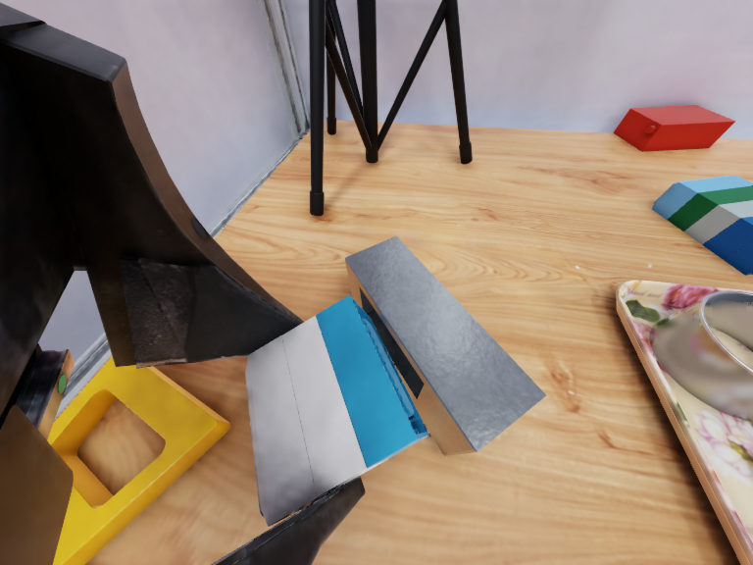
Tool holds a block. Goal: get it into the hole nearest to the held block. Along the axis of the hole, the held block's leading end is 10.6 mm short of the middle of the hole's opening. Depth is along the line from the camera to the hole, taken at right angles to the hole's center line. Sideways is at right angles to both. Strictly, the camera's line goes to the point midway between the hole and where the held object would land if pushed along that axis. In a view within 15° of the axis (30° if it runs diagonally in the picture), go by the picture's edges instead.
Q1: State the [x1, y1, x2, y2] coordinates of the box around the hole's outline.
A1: [359, 286, 424, 399]
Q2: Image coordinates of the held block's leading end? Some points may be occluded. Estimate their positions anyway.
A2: (387, 361)
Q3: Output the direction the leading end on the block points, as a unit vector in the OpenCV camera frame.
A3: [0.86, -0.51, -0.02]
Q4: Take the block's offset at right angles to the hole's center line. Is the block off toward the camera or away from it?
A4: toward
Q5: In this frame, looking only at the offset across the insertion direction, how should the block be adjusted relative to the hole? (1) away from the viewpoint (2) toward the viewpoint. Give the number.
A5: 1
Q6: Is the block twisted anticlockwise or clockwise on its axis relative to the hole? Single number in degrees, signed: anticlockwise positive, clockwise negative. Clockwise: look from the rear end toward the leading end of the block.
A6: +2
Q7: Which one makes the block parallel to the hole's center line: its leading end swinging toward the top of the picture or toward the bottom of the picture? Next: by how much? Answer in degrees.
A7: down, 1°
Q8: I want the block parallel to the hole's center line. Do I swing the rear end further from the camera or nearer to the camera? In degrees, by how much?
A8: nearer, 18°
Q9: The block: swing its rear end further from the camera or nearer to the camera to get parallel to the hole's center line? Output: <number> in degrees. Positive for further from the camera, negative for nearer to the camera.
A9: -18
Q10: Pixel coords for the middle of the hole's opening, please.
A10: (387, 341)
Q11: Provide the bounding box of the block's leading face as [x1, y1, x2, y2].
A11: [349, 294, 429, 439]
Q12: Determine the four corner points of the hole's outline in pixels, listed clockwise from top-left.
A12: (359, 286), (424, 384), (416, 399), (363, 313)
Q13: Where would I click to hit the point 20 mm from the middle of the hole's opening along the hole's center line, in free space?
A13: (357, 358)
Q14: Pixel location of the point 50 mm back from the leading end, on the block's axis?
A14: (294, 416)
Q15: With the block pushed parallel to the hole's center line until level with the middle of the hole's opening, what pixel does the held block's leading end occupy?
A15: (406, 349)
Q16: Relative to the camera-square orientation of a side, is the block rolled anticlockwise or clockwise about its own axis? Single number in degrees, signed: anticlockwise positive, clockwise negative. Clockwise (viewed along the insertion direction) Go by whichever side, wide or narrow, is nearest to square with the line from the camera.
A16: +18
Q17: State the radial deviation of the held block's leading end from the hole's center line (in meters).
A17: 0.0305 m
